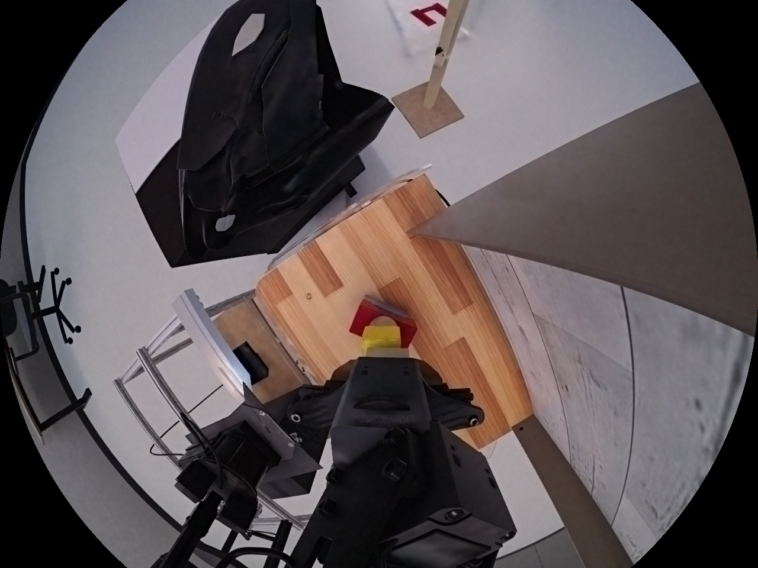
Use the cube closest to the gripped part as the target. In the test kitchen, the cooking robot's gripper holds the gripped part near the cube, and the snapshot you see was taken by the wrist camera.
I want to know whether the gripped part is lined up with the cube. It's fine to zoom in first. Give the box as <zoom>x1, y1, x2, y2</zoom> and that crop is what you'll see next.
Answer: <zoom>330, 310, 430, 410</zoom>
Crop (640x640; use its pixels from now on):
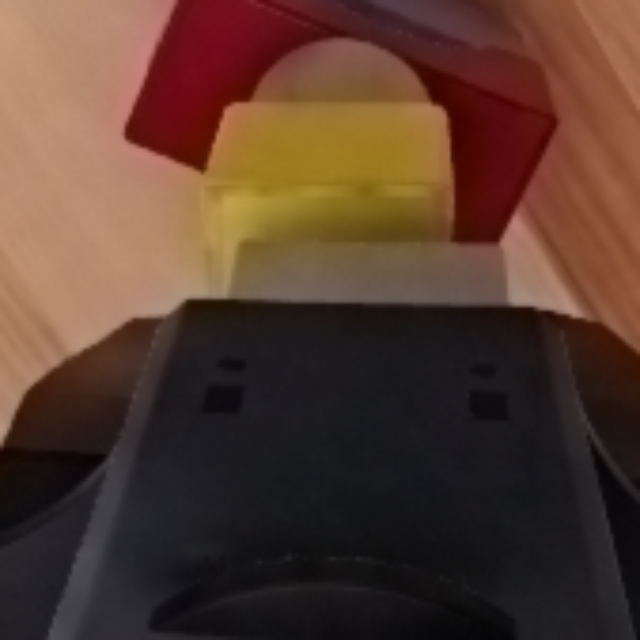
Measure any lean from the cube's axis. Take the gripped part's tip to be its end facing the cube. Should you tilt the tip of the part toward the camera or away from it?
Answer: away
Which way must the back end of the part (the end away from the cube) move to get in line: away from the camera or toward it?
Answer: Toward it
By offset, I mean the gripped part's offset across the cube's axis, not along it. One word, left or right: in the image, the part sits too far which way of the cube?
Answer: right
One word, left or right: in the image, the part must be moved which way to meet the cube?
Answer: left
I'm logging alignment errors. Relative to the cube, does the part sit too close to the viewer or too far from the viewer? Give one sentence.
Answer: It sits too far from the viewer.
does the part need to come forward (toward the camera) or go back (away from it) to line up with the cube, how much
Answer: forward, 3 mm
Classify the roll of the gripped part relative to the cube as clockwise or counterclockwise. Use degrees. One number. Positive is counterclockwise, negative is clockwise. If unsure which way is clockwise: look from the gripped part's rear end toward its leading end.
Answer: 0
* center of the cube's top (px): [325, 304]
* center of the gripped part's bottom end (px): [368, 344]
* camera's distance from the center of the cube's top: 19.6 cm
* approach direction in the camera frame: [0.05, -0.17, 0.98]
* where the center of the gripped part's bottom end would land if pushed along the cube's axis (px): [369, 331]
